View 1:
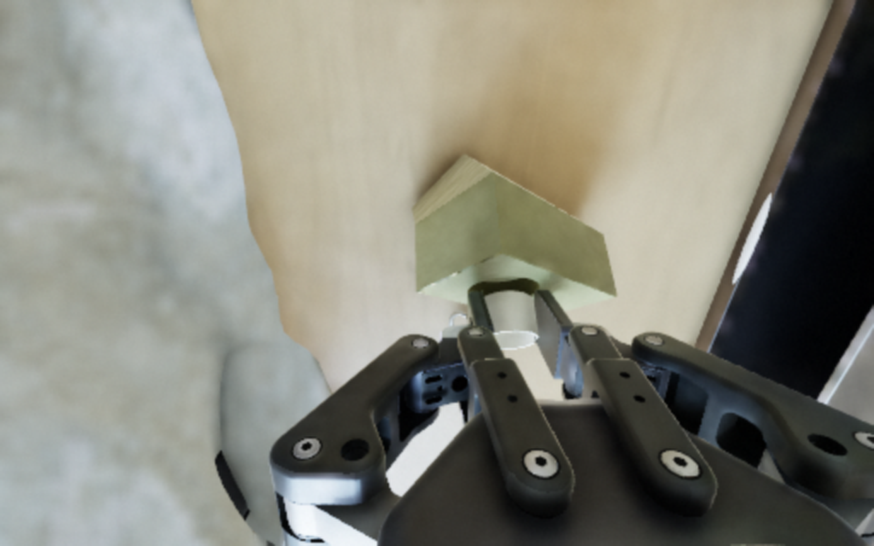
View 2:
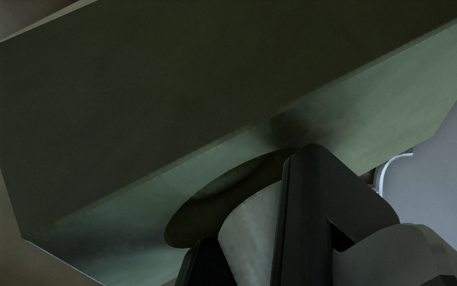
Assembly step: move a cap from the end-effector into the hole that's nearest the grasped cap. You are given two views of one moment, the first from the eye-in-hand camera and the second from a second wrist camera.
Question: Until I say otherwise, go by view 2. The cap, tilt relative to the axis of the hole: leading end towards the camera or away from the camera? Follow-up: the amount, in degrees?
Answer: away, 5 deg

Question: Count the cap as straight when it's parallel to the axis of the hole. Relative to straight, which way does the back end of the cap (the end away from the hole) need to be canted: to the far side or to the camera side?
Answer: Far side

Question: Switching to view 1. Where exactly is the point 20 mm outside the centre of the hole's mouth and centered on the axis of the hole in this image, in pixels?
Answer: (507, 334)

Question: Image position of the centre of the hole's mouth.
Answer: (503, 290)

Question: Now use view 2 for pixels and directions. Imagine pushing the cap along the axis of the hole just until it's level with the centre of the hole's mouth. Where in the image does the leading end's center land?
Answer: (268, 196)

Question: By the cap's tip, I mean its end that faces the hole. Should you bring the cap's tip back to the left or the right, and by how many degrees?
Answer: The left, 4°

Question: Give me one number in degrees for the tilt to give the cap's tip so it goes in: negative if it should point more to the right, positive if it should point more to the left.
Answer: +4°

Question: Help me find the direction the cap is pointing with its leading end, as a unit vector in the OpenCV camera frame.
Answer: [-0.39, -0.76, 0.52]

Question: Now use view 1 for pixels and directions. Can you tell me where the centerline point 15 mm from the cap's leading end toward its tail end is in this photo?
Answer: (508, 333)

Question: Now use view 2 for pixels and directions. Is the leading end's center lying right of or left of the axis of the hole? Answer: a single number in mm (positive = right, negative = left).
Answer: +5.0

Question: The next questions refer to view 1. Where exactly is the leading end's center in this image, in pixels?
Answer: (504, 302)

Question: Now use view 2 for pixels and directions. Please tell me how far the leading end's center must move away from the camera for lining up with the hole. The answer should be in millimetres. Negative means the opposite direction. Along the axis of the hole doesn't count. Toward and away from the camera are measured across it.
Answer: -5.3

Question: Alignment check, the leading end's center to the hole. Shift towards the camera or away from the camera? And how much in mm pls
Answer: towards, 5.3 mm

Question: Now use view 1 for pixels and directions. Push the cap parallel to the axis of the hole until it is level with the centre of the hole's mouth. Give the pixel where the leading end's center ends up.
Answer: (503, 295)

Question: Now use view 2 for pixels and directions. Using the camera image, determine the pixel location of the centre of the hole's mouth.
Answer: (242, 201)

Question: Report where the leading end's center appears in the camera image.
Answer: (277, 209)

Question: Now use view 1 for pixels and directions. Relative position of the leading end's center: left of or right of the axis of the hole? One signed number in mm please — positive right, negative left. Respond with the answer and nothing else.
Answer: +0.1

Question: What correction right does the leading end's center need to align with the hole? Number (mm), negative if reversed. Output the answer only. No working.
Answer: -0.1
